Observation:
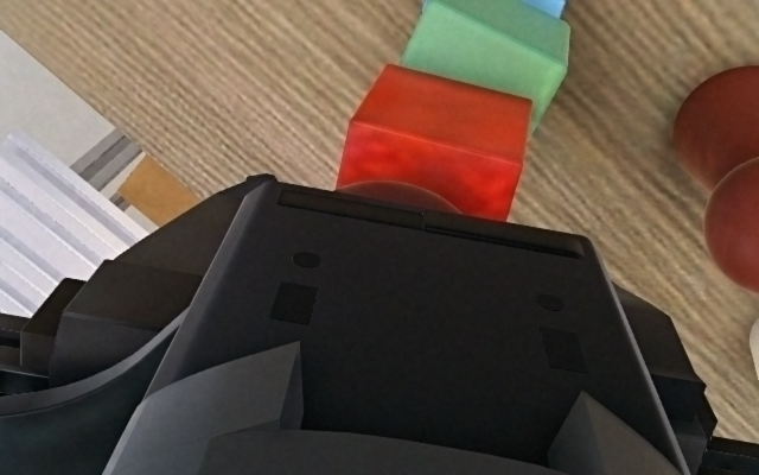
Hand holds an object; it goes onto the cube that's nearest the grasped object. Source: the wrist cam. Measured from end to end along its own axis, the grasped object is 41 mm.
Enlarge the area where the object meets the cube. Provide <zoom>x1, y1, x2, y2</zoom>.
<zoom>140, 0, 550, 410</zoom>
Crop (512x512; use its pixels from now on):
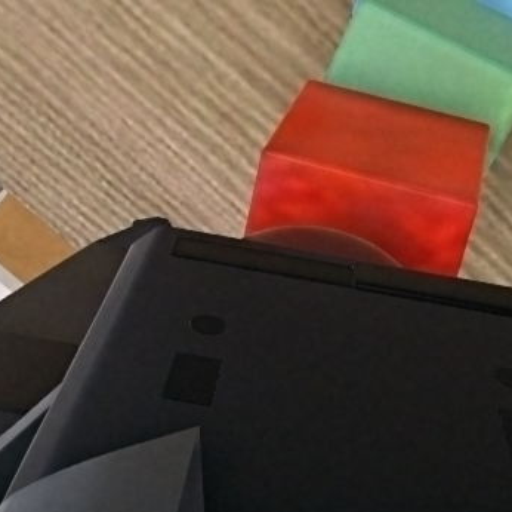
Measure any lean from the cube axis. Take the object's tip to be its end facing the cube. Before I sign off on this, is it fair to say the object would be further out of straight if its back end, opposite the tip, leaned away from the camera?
Yes
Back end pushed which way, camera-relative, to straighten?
Toward the camera.
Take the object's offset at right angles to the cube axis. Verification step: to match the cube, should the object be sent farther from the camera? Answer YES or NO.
NO
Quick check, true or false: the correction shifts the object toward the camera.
True
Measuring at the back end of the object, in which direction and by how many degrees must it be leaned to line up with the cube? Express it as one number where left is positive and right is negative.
+9°
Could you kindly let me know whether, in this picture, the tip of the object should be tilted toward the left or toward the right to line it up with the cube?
The tip should be tilted toward the right.
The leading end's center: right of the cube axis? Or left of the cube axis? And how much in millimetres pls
Left, 2.7 mm
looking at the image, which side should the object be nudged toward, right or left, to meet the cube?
right
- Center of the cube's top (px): (345, 274)
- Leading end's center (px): (311, 306)
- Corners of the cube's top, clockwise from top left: (261, 143), (485, 207), (422, 393), (221, 333)
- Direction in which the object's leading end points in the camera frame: [0.12, -0.70, 0.70]
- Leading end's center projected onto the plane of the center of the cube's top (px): (324, 272)
